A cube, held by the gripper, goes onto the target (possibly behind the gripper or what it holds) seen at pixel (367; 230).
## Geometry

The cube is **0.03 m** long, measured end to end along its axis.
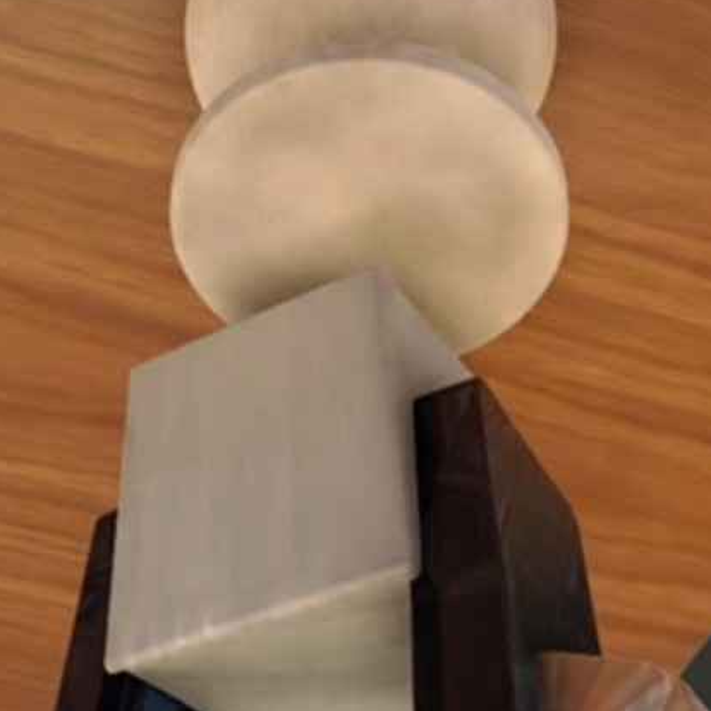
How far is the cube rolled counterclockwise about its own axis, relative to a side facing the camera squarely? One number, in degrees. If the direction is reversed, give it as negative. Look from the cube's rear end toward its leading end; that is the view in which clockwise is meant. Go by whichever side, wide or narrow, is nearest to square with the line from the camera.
29

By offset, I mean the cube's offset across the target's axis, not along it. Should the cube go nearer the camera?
Yes

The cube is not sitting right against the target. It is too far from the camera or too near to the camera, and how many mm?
Too far from the camera, by 13.7 mm.

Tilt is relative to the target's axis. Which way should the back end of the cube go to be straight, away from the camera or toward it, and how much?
Toward the camera, 8 degrees.

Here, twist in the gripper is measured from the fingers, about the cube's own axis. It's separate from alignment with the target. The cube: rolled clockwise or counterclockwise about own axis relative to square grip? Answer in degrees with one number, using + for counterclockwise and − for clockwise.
0

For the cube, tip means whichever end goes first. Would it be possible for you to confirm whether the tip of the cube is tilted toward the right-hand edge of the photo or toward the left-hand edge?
It is tilted toward the left-hand edge.

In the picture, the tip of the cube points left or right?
left
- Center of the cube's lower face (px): (323, 389)
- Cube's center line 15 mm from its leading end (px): (329, 527)
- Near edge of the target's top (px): (375, 58)
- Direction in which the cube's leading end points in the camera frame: [-0.04, -0.63, 0.78]
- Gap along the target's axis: 8.9 mm
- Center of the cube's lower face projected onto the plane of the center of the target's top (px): (326, 328)
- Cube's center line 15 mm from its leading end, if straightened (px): (317, 513)
